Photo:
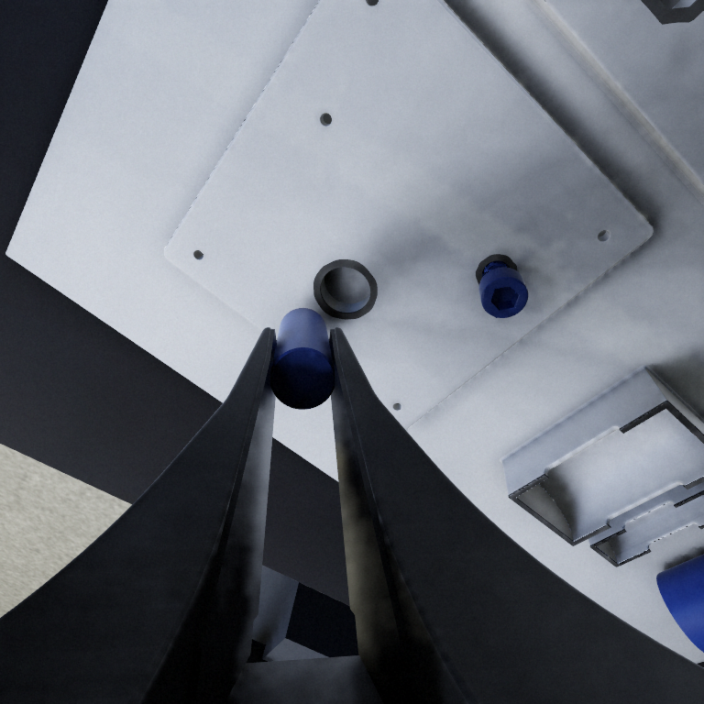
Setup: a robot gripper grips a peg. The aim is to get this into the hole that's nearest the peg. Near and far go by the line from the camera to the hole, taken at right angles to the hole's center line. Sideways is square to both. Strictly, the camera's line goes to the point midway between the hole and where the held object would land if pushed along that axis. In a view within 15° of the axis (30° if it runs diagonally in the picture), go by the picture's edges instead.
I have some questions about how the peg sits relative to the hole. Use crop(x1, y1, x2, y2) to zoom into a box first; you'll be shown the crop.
crop(160, 210, 410, 460)
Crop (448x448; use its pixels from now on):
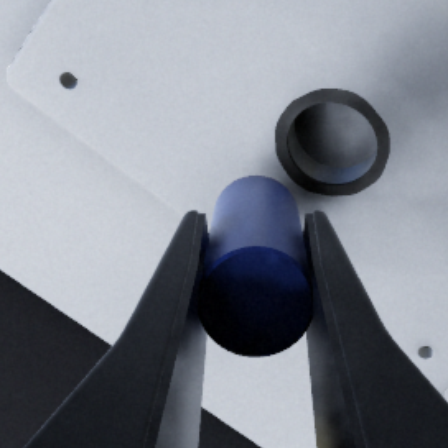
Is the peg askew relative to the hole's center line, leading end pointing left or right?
Left
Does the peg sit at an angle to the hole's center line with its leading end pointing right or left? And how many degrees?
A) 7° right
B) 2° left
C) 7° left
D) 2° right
C
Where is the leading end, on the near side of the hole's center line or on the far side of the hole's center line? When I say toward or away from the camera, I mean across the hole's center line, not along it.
Far side
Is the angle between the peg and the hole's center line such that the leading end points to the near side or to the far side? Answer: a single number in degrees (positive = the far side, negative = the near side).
+19
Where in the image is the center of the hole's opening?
(332, 145)
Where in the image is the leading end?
(256, 216)
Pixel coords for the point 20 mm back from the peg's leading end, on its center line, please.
(256, 245)
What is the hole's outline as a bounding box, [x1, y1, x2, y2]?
[286, 102, 377, 186]
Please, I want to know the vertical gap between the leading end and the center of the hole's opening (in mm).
7.6 mm
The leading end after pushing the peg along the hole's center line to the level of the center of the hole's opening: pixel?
(264, 197)
